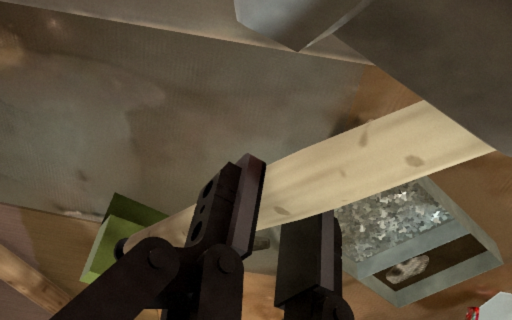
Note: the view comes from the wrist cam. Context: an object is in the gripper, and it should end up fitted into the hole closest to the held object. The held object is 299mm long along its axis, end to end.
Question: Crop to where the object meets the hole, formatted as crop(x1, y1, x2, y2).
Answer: crop(80, 200, 180, 300)
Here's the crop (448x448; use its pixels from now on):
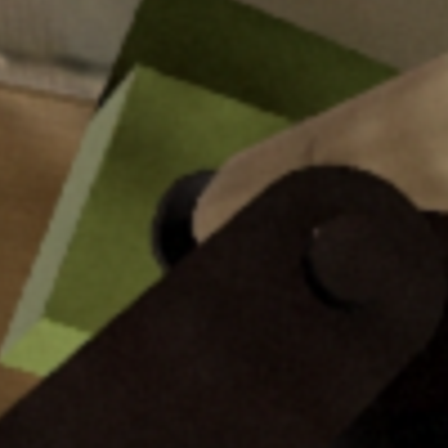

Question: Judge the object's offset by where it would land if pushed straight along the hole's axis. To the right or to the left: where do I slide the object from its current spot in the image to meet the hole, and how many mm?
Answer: To the right, 1.8 mm

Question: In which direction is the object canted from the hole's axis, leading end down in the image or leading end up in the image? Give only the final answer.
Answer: up

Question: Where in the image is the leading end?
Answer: x=244, y=224

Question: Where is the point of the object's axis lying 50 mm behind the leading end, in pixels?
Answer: x=339, y=186

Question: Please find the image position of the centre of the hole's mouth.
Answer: x=231, y=237

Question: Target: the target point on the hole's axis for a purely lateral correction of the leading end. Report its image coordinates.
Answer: x=256, y=217

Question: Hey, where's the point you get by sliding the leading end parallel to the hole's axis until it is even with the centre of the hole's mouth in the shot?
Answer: x=219, y=244

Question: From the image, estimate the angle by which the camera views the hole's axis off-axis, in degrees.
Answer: 19°

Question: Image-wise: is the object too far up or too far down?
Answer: Too far down
